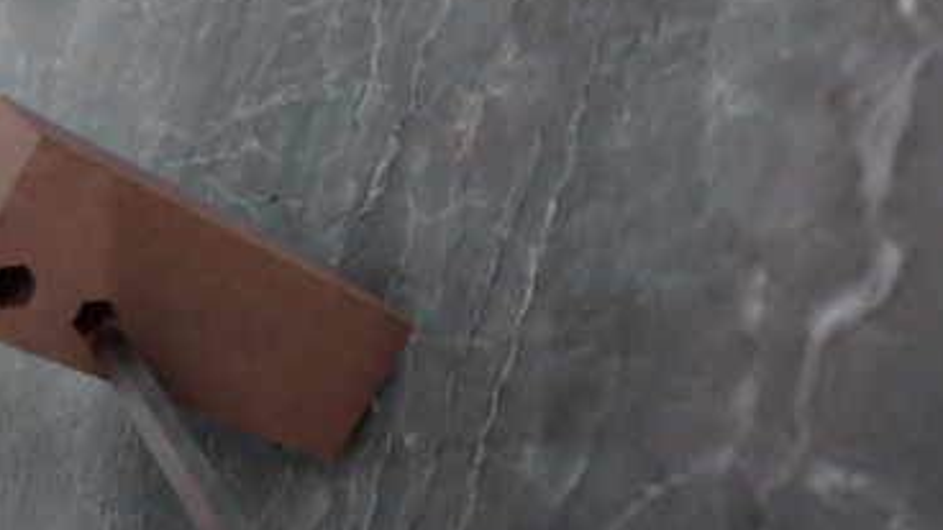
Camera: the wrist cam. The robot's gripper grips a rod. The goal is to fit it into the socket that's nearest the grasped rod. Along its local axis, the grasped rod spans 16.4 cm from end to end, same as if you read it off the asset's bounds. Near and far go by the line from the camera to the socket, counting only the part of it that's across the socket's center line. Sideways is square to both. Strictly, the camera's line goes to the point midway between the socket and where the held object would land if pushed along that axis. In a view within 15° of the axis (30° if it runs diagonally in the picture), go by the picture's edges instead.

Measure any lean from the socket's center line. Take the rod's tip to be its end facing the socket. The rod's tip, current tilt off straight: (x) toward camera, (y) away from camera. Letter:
x
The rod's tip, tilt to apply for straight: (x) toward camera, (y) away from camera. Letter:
y
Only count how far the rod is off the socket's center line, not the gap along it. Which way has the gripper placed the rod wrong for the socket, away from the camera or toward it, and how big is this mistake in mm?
Away from the camera, 2.3 mm.
